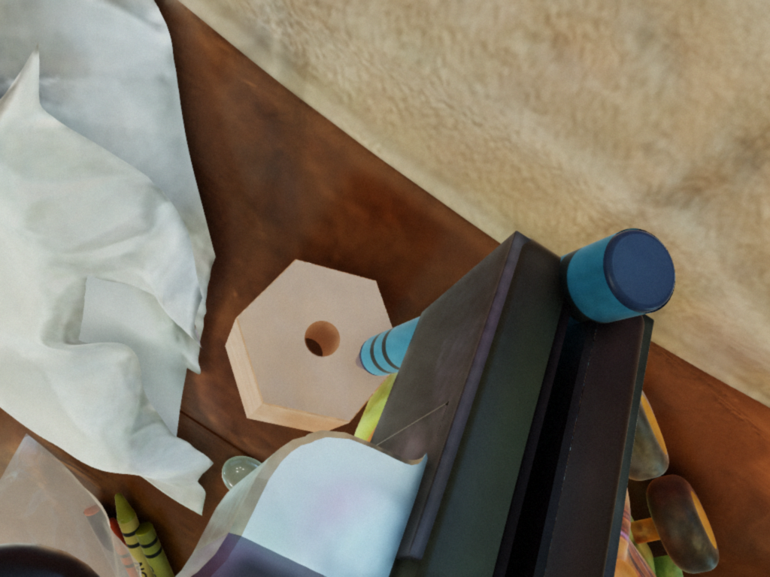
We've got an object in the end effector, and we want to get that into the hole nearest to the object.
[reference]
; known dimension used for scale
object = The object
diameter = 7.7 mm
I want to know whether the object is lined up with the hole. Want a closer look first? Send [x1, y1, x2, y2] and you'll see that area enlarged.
[240, 290, 460, 510]
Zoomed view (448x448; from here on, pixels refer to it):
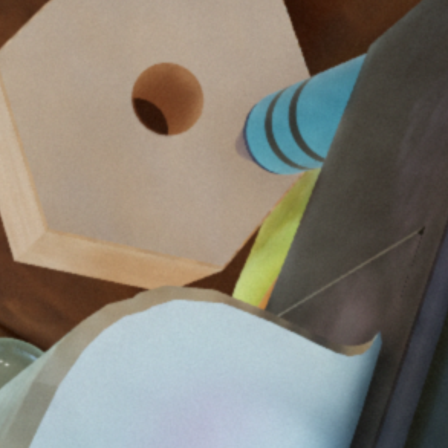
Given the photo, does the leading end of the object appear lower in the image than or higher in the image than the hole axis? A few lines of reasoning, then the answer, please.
Leading end at (246, 145), hole at (167, 98)
Gap along the axis ≈ 27.6 mm
Pushed straight in, it lands at (186, 186)
Its miss has a component of 86.8 px down in the image
Scale that way ≈ 8.24 px/mm
Offset = 86.8 / 8.24 = 10.5 mm
Answer: Lower
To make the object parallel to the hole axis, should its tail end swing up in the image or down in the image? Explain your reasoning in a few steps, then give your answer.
Leading end at (246, 145)
20 mm back along its center line: (313, 123)
If it were straight, that would be at (306, 104)
The difference has a component of 18.2 px down in the image
At about 11.25 px/mm, that's 18.2 / 11.25 = 1.6 mm
Its tail end leans asin(1.6 / 20) = 5° that way, so its leading end points up in the image
Answer: Up
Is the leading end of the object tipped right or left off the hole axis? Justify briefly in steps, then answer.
Leading end at (246, 145)
20 mm back along its center line: (313, 123)
If it were straight, that would be at (306, 104)
The difference has a component of 6.8 px right
At about 10.94 px/mm, that's 6.8 / 10.94 = 0.6 mm
Its tail end leans asin(0.6 / 20) = 2° that way, so its leading end points left
Answer: Left
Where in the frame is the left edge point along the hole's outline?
(131, 96)
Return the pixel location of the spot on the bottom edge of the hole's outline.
(166, 135)
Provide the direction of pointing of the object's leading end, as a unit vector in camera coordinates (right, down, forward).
[-0.32, 0.20, 0.93]
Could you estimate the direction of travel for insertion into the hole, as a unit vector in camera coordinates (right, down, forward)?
[-0.29, 0.28, 0.92]
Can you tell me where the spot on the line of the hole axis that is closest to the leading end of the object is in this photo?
(224, 42)
